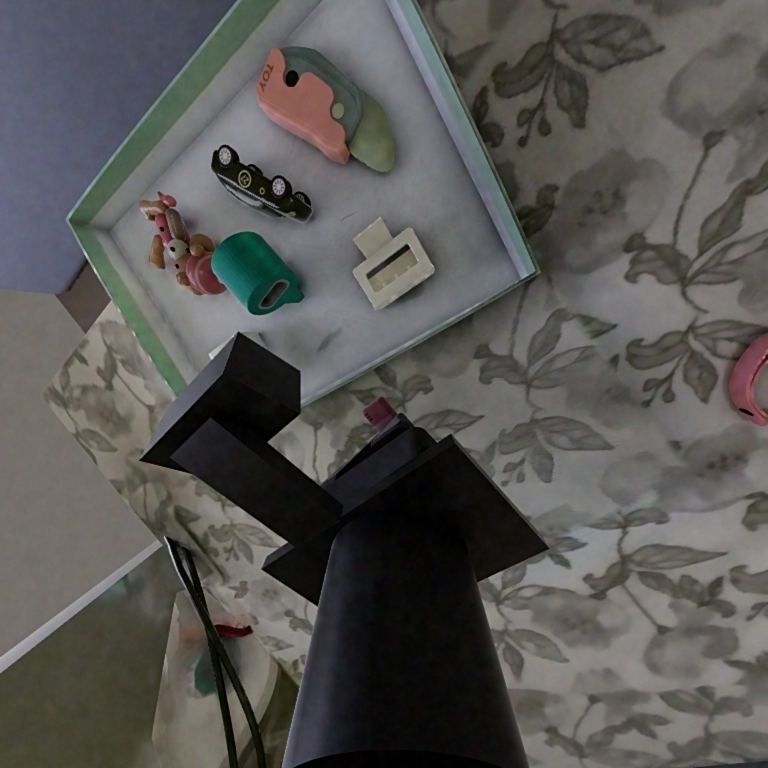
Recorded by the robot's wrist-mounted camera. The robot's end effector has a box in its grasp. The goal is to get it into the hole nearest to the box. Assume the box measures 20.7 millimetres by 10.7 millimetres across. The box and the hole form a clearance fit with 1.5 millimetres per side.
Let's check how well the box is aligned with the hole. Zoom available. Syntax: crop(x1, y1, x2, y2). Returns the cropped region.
crop(190, 240, 410, 460)
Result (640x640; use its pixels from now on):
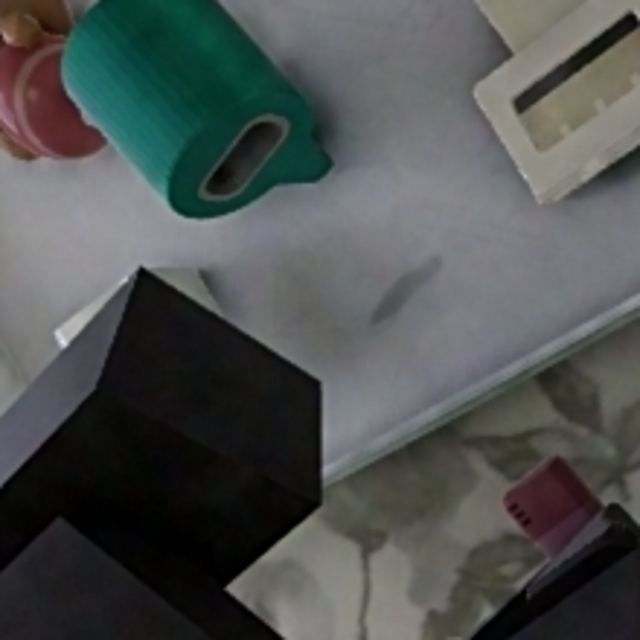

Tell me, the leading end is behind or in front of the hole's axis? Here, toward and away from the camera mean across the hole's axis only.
Behind

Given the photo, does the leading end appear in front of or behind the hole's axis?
Behind

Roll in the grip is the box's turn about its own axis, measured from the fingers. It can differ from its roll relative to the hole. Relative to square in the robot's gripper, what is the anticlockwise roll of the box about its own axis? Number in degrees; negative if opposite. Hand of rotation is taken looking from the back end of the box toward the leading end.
1.2

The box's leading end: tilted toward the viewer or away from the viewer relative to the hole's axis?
Toward

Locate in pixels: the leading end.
(526, 475)

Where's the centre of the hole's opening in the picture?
(244, 159)

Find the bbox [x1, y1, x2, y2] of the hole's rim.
[205, 121, 283, 195]

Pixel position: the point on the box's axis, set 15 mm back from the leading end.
(564, 518)

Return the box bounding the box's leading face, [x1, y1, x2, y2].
[498, 451, 555, 499]

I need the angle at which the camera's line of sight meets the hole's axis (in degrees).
62.6 degrees

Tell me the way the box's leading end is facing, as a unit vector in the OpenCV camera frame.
[-0.65, -0.75, -0.11]

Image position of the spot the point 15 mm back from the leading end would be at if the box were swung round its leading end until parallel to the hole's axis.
(565, 518)

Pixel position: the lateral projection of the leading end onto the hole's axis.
(529, 476)

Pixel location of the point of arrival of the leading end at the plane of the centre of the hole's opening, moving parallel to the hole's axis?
(259, 177)
